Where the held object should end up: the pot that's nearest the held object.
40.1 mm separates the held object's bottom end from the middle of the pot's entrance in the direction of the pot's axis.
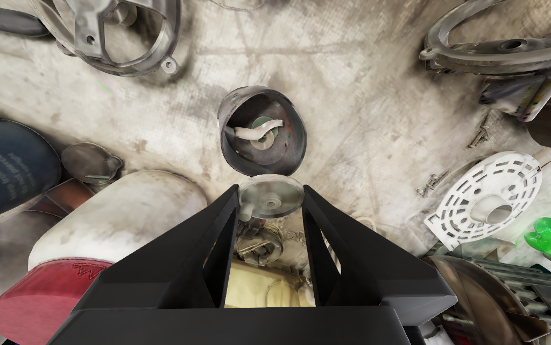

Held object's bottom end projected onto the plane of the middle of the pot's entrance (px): [268, 168]
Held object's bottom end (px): [270, 194]
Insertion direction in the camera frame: [-0.07, -0.47, 0.88]
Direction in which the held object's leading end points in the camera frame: [-0.04, -0.72, 0.69]
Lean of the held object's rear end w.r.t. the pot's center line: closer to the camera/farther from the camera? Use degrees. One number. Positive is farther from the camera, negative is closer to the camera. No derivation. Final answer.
18.2
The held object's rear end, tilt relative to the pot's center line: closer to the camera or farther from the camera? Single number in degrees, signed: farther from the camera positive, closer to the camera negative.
18.2
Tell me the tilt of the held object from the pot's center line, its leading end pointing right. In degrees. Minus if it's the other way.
2.6
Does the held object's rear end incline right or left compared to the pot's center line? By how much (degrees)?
Left, 2.6 degrees
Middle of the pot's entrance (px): [266, 141]
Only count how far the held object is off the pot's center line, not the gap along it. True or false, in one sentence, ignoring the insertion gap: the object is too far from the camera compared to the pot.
True, it is too far from the camera.
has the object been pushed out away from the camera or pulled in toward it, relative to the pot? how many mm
pushed out away from the camera, 23.8 mm
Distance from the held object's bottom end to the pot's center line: 23.8 mm
